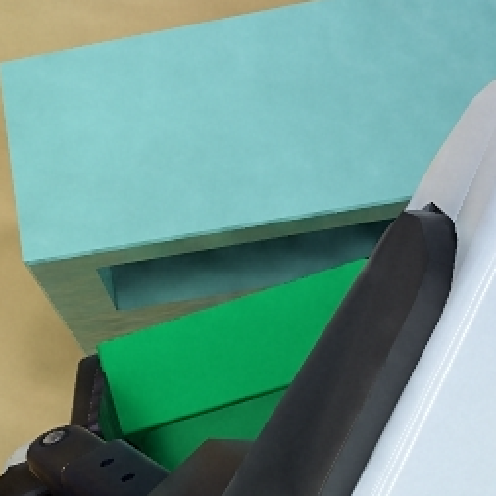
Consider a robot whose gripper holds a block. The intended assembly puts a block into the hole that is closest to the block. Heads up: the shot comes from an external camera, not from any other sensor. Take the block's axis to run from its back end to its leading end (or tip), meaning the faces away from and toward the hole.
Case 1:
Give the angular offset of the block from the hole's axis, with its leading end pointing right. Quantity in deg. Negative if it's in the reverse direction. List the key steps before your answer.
Leading end at [265, 315]
10 mm back along its center line: [280, 362]
If it were straight, that would be at [274, 364]
The difference has a component of 6.2 px right
At about 5.22 px/mm, that's 6.2 / 5.22 = 1.2 mm
Its back end leans asin(1.2 / 10) = 7° that way, so its leading end points left
Answer: -7

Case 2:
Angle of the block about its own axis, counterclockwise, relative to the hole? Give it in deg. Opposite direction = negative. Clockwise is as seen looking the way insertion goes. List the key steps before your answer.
Across its leading end, its midline runs from [116, 363] to [424, 264]
Matched to the hole, that would run from [111, 358] to [425, 271]
So it's rolled about 8° counterclockwise
Answer: 8

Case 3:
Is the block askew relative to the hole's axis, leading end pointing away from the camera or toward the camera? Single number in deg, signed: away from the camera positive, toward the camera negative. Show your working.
If it were straight, the block would be seen about 76° from end-on
It's seen about 73° from end-on
Its back end leans 76 - 73 = 3° toward the camera, so its leading end points away from the camera
Answer: 3

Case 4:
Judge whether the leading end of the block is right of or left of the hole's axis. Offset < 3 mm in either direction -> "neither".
neither

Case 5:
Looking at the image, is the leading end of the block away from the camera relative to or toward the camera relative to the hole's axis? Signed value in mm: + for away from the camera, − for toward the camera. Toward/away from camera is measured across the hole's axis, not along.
-10.3

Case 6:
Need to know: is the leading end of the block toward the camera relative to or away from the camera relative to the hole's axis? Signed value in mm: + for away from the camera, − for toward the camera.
-10.3
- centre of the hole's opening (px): [265, 264]
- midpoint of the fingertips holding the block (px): [274, 340]
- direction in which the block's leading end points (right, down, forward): [-0.20, -0.91, 0.36]
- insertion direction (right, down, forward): [-0.10, -0.95, 0.29]
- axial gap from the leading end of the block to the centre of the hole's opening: 13.4 mm
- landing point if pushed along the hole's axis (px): [254, 251]
